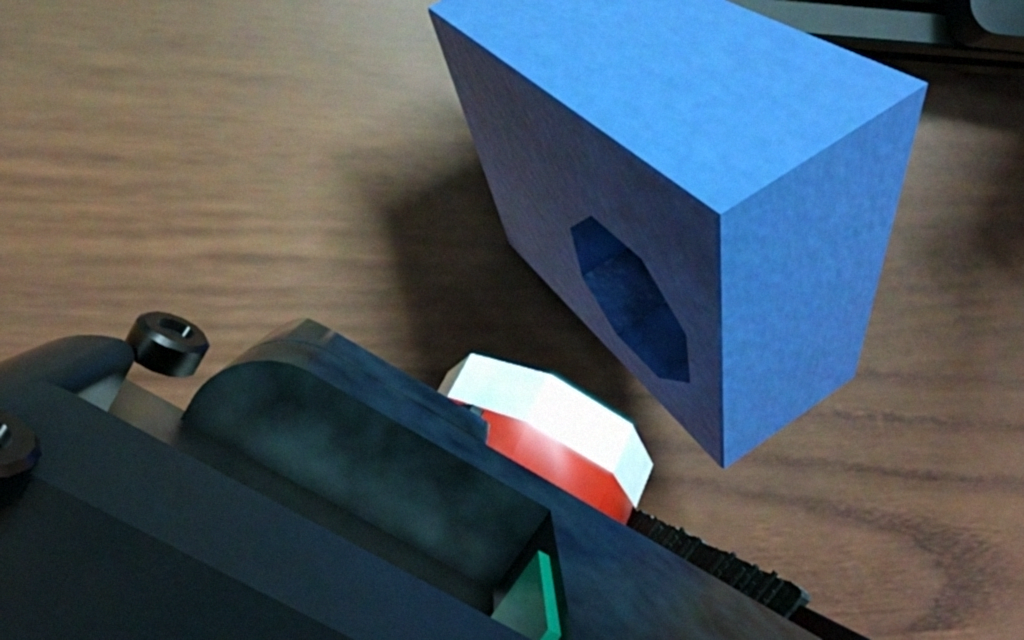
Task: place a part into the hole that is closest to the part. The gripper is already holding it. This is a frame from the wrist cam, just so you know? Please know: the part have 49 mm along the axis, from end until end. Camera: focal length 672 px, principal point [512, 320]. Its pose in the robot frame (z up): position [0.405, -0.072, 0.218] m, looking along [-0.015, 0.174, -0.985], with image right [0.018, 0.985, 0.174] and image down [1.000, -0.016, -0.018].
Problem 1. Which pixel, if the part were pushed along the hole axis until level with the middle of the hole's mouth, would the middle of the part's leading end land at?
[673, 332]
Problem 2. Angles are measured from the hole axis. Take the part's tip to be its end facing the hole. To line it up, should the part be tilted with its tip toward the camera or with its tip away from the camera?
Tilt it 14° with its tip toward the camera.
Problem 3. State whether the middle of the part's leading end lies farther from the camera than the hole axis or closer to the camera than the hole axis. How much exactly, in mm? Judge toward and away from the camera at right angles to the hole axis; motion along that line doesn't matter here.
closer, 14 mm
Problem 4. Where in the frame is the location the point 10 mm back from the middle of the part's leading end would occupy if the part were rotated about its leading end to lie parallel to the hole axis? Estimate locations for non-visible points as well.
[504, 443]
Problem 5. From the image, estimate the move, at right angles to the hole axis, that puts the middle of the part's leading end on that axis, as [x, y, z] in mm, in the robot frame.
[-6.8, -4.0, -15.7]
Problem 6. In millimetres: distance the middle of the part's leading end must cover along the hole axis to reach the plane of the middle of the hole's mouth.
31 mm
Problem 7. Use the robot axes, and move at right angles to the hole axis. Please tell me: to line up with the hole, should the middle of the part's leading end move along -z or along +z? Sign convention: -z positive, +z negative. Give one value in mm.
16
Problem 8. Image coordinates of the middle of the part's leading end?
[547, 415]
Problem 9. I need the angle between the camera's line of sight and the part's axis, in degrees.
73°
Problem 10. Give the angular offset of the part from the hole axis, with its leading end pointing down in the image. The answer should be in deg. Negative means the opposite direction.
-29
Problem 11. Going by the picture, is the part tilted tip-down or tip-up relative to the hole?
tip-up
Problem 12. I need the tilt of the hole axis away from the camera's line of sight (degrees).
72°
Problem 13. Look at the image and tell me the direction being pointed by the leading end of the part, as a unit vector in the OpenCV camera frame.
[0.43, -0.81, 0.39]
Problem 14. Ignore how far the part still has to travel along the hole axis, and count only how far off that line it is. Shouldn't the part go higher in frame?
Yes
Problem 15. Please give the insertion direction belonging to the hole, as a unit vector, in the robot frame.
[-0.51, 0.86, 0.00]
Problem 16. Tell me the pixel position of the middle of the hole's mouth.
[627, 302]
